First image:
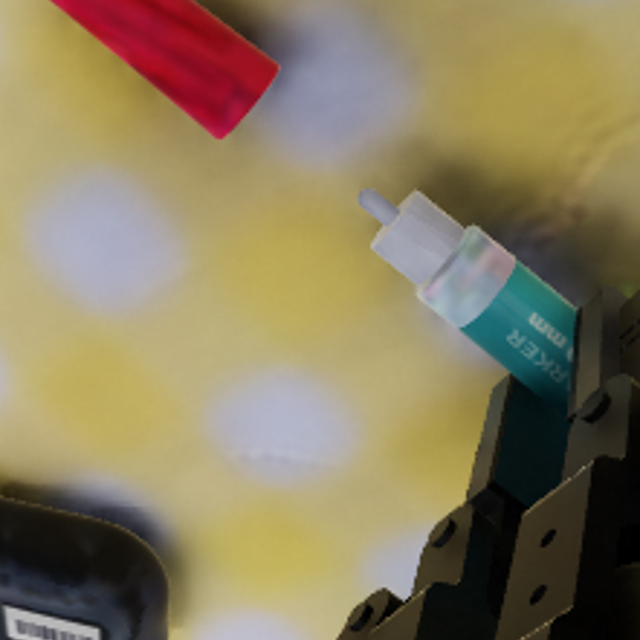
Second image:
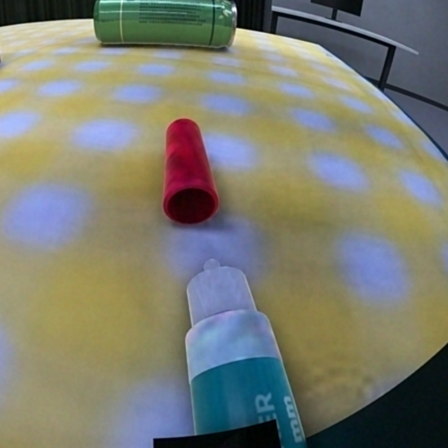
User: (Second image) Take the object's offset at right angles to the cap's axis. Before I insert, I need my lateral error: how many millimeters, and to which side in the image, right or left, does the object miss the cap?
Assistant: 3.2 mm, right

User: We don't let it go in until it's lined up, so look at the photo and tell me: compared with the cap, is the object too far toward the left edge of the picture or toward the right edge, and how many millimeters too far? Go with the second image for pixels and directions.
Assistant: Toward the right edge, 3.2 mm

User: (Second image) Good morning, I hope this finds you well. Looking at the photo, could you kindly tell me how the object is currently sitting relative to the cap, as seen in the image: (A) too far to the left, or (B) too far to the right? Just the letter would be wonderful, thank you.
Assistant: B

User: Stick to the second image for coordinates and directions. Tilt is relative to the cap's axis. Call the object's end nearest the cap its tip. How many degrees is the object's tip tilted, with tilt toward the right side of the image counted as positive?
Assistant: -5°

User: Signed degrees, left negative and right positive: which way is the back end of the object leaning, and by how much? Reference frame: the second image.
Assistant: +5°

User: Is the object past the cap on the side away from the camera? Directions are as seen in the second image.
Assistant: No

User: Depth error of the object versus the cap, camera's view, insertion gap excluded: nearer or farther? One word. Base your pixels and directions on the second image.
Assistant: nearer

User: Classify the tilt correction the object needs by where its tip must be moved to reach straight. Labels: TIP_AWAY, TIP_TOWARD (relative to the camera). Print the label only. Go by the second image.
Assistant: TIP_TOWARD

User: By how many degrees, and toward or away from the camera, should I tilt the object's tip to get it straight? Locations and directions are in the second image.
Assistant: 7 degrees, toward the camera.
